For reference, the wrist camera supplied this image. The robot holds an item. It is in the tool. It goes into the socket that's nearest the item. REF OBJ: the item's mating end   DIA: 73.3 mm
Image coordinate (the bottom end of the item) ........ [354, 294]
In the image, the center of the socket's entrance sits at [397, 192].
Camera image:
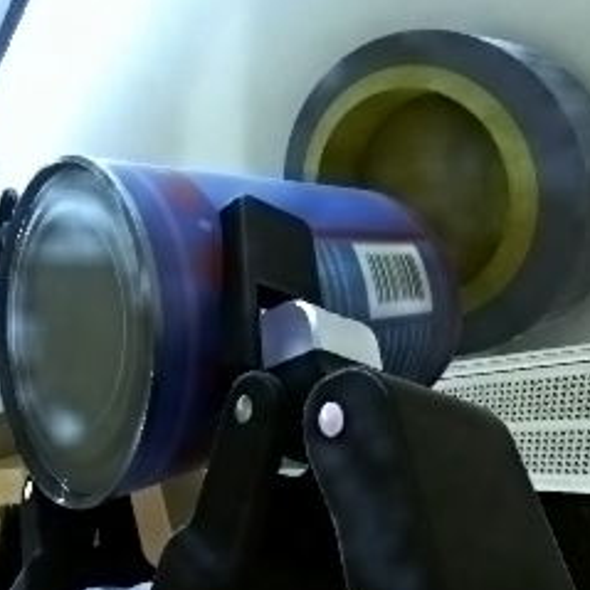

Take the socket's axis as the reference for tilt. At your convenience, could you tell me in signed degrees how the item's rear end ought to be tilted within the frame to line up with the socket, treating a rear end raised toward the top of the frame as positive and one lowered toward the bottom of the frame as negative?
-6°
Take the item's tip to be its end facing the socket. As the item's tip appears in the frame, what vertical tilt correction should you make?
Tip tilted up
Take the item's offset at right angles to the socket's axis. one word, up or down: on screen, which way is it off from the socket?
down
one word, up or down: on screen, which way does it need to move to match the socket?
up
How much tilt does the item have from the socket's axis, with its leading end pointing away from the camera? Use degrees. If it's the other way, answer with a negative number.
5
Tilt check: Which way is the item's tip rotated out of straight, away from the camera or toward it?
The tip is rotated 5° away from the camera.
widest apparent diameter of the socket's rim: 213 px
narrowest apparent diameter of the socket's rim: 191 px
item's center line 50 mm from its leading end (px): [254, 303]
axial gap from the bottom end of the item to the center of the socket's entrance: 28.3 mm
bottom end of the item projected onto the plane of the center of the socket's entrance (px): [402, 283]
